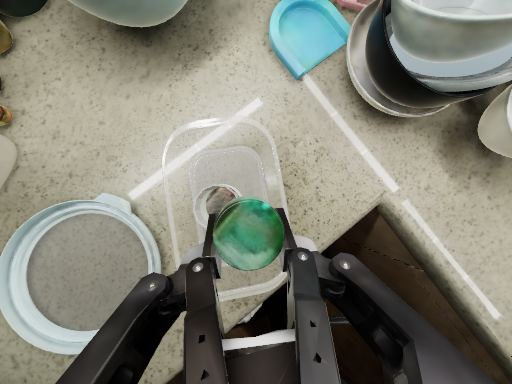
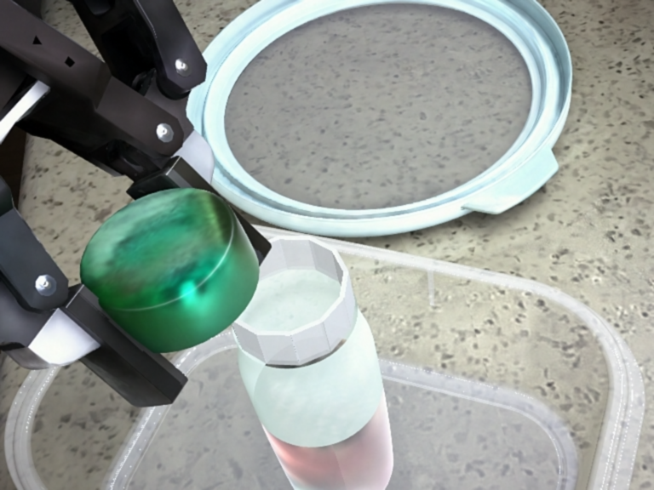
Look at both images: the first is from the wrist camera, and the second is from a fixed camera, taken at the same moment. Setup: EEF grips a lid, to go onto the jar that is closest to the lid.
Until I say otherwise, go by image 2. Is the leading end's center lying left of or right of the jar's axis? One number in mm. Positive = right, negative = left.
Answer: -26

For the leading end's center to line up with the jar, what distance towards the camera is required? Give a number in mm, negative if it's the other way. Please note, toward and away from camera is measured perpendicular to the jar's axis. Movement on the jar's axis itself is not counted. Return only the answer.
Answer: -6

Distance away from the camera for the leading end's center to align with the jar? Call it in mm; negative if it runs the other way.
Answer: 6

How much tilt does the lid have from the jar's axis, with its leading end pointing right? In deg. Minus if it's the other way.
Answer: 6.0

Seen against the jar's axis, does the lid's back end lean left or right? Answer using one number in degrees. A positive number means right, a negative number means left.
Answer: -6.0

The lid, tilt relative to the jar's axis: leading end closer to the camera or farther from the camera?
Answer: closer

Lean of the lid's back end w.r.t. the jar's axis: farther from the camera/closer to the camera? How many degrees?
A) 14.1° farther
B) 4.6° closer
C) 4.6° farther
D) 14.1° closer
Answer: C
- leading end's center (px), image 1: (248, 227)
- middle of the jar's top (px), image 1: (216, 207)
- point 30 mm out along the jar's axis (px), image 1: (208, 209)
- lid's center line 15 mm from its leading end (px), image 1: (249, 234)
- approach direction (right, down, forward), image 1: [-0.06, 0.05, 1.00]
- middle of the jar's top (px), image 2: (284, 283)
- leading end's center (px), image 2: (182, 289)
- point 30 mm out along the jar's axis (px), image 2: (262, 211)
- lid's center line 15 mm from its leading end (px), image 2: (160, 250)
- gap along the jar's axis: 19 mm
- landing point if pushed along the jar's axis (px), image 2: (201, 331)
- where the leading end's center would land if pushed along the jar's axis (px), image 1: (247, 223)
